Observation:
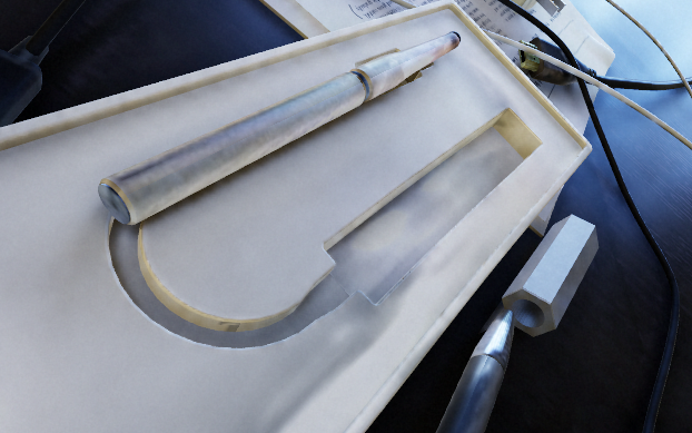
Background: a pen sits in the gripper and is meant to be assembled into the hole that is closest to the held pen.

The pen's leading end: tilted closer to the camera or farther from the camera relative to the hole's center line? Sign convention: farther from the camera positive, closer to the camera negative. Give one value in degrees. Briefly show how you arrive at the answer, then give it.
If it were straight, the pen would be seen about 48° from end-on
It's seen about 40° from end-on
Its rear end leans 48 - 40 = 8° closer to the camera, so its leading end points farther from the camera
=> 8
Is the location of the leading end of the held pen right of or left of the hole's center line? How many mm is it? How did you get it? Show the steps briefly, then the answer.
Leading end at (507, 315), hole at (527, 313)
Gap along the axis ≈ 4.6 mm
Pushed straight in, it lands at (514, 305)
Its miss has a component of 15.9 px left
Scale that way ≈ 3.62 px/mm
Offset = 15.9 / 3.62 = 4.4 mm
=> 4.4 mm left
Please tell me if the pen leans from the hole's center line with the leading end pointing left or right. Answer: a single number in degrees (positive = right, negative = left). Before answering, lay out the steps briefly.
Leading end at (507, 315)
30 mm back along its center line: (475, 394)
If it were straight, that would be at (454, 394)
The difference has a component of 17.6 px right
At about 4.48 px/mm, that's 17.6 / 4.48 = 3.9 mm
Its rear end leans asin(3.9 / 30) = 7° that way, so its leading end points left
=> -7
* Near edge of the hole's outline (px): (534, 303)
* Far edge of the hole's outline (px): (521, 323)
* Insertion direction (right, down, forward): [0.51, -0.47, 0.73]
